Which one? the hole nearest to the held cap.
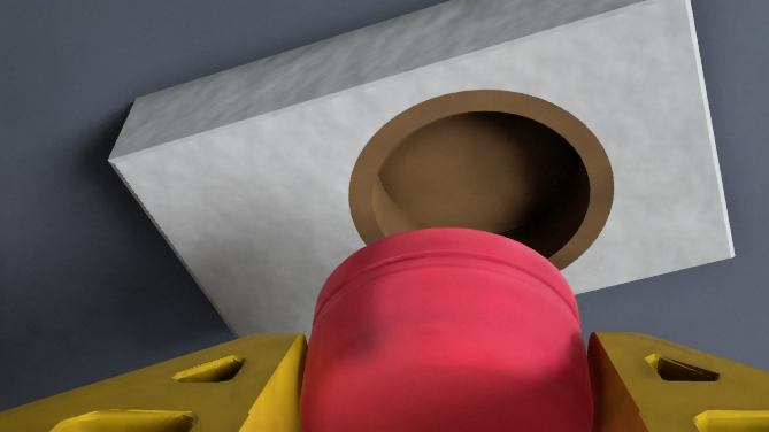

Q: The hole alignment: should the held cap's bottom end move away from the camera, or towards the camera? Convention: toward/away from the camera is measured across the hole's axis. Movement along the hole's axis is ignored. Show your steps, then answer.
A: Leading end at (446, 322), hole at (481, 200)
Gap along the axis ≈ 29.3 mm
Pushed straight in, it lands at (442, 170)
Its miss has a component of 32.2 px towards the camera
Scale that way ≈ 5.28 px/mm
Offset = 32.2 / 5.28 = 6.1 mm
Answer: Away
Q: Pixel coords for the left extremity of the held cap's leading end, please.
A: (315, 327)
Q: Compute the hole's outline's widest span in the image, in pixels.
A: 218 px
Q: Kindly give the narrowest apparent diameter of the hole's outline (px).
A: 166 px
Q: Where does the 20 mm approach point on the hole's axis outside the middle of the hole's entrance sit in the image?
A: (488, 299)
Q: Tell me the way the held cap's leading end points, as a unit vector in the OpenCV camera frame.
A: [0.01, -0.63, 0.78]
